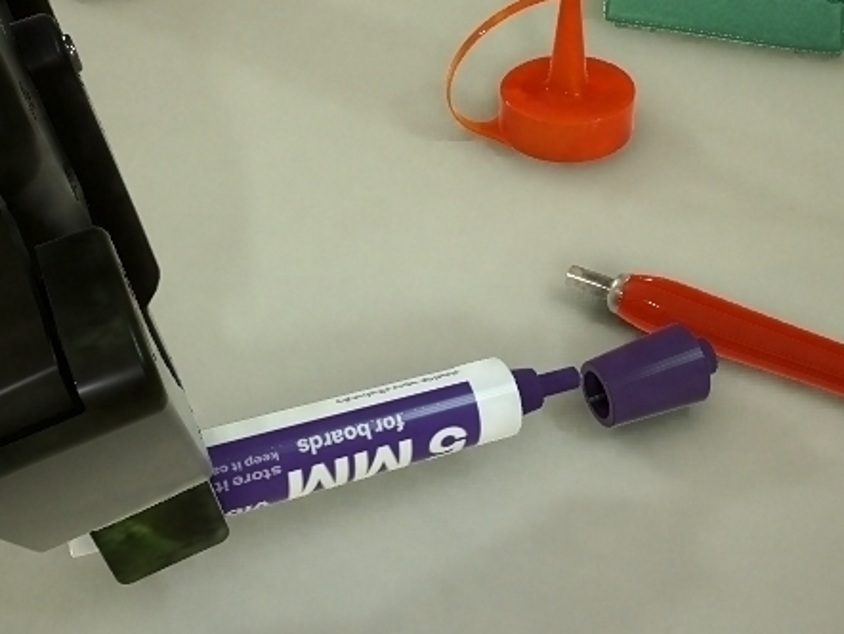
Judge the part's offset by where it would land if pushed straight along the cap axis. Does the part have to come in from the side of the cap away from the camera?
No
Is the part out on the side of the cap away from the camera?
No
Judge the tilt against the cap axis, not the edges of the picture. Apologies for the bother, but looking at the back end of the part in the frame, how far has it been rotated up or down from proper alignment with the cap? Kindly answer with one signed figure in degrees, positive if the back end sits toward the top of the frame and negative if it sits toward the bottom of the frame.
+4°
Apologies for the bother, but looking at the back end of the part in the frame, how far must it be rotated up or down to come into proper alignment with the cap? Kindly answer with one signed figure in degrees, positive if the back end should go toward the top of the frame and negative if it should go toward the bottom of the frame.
-4°
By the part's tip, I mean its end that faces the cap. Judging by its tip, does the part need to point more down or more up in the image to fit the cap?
up
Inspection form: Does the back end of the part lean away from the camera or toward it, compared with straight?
The back end leans 5° toward the camera.
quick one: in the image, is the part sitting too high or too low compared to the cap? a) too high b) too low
a
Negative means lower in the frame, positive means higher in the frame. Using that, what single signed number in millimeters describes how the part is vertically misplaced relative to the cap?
+5 mm
